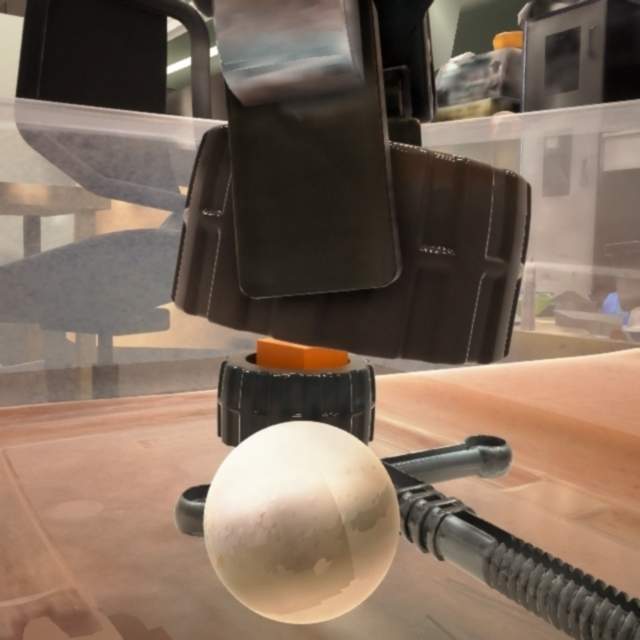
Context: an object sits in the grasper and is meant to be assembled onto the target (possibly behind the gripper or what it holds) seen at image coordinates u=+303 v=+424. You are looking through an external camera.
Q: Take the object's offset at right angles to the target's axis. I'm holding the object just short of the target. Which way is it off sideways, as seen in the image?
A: Right.
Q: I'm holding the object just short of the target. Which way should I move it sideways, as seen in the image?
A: Left.
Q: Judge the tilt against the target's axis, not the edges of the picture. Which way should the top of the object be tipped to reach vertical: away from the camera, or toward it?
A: away
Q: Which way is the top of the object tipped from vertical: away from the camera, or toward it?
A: toward
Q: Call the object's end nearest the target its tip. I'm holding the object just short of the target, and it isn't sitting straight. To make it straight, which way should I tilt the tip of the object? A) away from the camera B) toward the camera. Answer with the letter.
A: B
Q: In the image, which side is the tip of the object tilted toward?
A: Left
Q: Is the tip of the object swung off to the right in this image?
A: No.
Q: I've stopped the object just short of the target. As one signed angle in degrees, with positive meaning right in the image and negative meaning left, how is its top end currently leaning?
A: 8°
